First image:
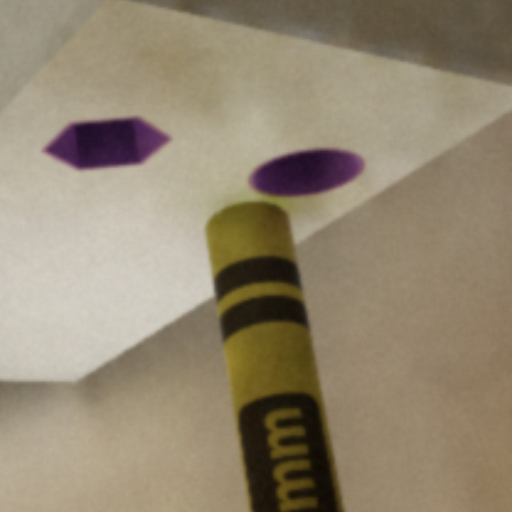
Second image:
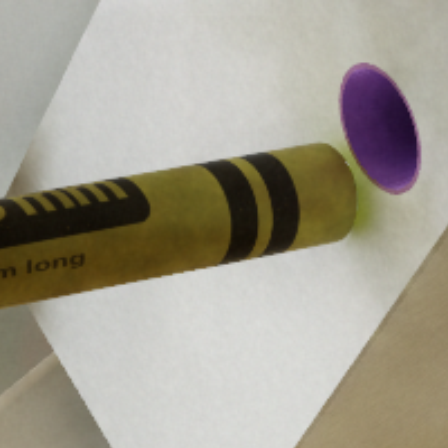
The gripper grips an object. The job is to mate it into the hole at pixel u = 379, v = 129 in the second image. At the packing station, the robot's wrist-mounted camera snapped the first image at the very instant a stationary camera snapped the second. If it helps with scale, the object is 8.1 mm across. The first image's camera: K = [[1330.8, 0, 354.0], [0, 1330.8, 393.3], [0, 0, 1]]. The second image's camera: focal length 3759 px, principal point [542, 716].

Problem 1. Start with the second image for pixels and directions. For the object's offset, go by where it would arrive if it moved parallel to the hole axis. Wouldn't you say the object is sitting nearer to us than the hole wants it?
No
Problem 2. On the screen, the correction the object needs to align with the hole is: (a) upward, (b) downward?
(a) upward
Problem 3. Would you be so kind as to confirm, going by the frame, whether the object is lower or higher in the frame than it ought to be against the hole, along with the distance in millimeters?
Lower, 3.3 mm
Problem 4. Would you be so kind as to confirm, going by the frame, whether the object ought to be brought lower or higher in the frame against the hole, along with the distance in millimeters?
Higher, 3.3 mm
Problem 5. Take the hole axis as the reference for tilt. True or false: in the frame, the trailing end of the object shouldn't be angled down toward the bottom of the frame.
False
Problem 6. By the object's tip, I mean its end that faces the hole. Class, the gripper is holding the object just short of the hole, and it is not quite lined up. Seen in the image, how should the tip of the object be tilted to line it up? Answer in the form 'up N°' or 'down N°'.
up 7.8°
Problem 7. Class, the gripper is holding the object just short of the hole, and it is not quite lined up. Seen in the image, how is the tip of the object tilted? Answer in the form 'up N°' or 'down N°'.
down 7.8°
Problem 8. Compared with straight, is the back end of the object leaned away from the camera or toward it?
Toward the camera
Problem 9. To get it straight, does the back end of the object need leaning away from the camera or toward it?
Away from the camera
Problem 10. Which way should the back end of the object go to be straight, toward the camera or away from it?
Away from the camera, by 6.1°.
